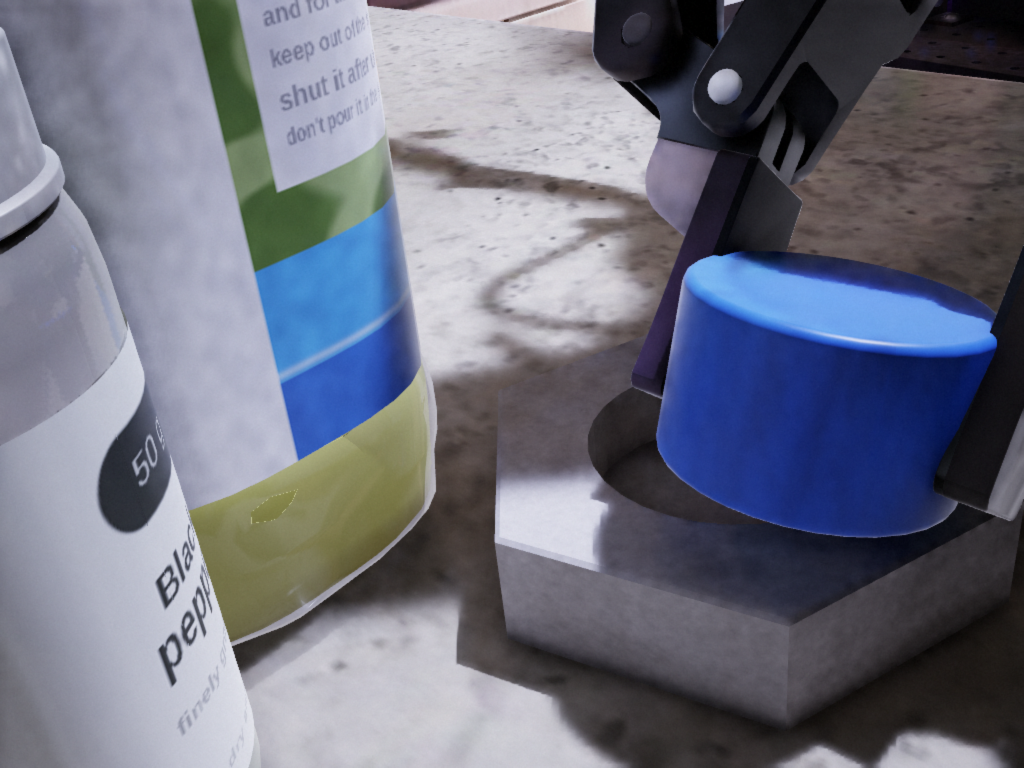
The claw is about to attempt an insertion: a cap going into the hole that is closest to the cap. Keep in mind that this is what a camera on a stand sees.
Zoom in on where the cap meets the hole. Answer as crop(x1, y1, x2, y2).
crop(394, 138, 1024, 768)
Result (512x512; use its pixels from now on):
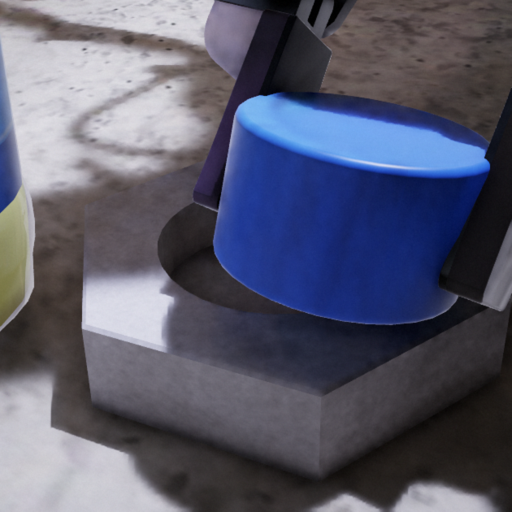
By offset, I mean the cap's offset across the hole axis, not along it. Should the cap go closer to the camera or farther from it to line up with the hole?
Farther
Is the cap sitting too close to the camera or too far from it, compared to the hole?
Too close
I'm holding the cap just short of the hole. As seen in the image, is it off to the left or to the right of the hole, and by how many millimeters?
To the right, 10.6 mm
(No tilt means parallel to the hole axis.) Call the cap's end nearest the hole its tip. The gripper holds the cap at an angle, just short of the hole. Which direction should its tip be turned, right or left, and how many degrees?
Right, 9 degrees
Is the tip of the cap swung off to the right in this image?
No.
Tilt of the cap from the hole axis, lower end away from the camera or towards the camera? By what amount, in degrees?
11 deg towards
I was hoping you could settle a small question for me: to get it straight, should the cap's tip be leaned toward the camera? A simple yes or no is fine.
No
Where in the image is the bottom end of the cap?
(331, 267)
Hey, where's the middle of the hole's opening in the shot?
(273, 242)
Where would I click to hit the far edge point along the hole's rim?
(277, 184)
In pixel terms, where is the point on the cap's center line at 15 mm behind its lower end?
(348, 187)
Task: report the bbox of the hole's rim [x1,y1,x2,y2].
[157, 185, 396, 313]
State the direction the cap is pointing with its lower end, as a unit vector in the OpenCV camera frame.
[-0.10, 0.92, 0.37]
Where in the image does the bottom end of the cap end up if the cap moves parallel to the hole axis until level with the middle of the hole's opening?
(330, 302)
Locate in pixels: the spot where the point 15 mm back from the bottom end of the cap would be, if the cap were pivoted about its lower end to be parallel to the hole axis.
(334, 193)
